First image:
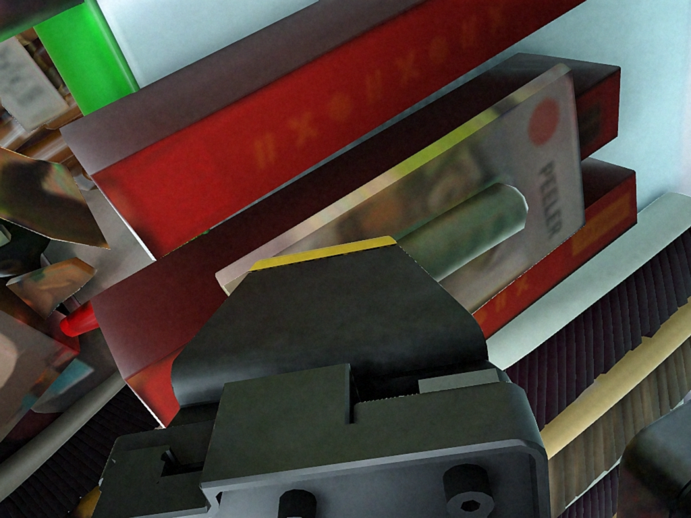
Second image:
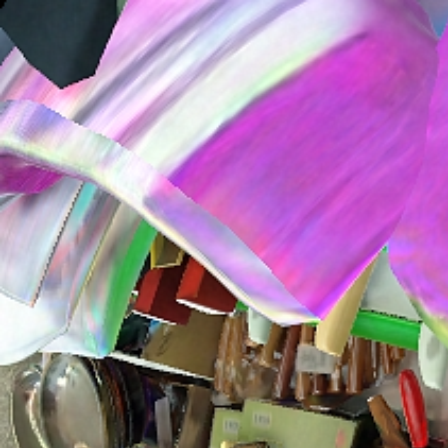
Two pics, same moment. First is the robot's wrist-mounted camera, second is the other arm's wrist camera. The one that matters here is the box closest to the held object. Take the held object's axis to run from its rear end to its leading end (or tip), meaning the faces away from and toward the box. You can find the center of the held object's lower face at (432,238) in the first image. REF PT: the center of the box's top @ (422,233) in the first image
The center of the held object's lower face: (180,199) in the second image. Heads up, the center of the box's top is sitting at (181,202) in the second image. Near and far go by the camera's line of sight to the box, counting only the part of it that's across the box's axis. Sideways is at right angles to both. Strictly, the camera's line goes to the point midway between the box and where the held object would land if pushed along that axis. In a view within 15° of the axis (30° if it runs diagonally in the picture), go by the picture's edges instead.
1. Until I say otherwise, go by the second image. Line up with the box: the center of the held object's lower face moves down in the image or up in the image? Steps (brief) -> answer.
Leading end at (180,199), box at (181,202)
Gap along the axis ≈ 3.1 mm
Pushed straight on, it lands at (182,201)
Its miss has a component of 2.2 px up in the image
Scale that way ≈ 1.14 px/mm
Offset = 2.2 / 1.14 = 1.9 mm
Answer: Down
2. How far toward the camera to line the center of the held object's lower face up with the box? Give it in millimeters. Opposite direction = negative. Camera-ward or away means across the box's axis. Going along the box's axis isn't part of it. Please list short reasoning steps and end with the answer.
The second image: leading end at (180,199), box at (181,202)
The first image: leading end at (432,238), box at (422,233)
Let g be the gap along the axis, d the offset away from the second image's camera, and s the offset downward in the second image
s ≈ -1.9 mm
In the second image it looks 1.8 mm out along the axis: 0.83 g + 0.56 d = 1.8
In the first image it looks 3.9 mm out along the axis: 0.72 g - 0.43 d - 0.55 s = 3.9
Solving: g = 3.1 mm, d = -1.4 mm
Answer: -1.4
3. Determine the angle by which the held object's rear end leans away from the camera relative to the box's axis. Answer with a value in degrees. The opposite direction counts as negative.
0
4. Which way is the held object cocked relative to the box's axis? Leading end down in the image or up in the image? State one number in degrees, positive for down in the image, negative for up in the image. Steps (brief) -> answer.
Leading end at (180,199)
10 mm back along its center line: (173,195)
If it were straight, that would be at (173,195)
The difference has a component of 0.1 px down in the image
At about 1.16 px/mm, that's 0.1 / 1.16 = 0.1 mm
Its rear end leans asin(0.1 / 10) = 1° that way, so its leading end points up in the image
Answer: -1
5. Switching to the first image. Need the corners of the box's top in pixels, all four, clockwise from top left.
(124,380), (620,64), (621,134), (174,444)
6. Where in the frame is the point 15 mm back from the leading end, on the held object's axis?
(461,255)
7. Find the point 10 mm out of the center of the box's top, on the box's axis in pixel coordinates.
(441,243)
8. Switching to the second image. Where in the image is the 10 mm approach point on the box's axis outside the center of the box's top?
(174,198)
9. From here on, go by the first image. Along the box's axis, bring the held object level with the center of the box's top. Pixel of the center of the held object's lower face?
(426,235)
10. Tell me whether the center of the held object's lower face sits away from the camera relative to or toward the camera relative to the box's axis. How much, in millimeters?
Away, 2.3 mm
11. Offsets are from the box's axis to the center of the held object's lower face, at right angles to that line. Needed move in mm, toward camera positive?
2.3 mm
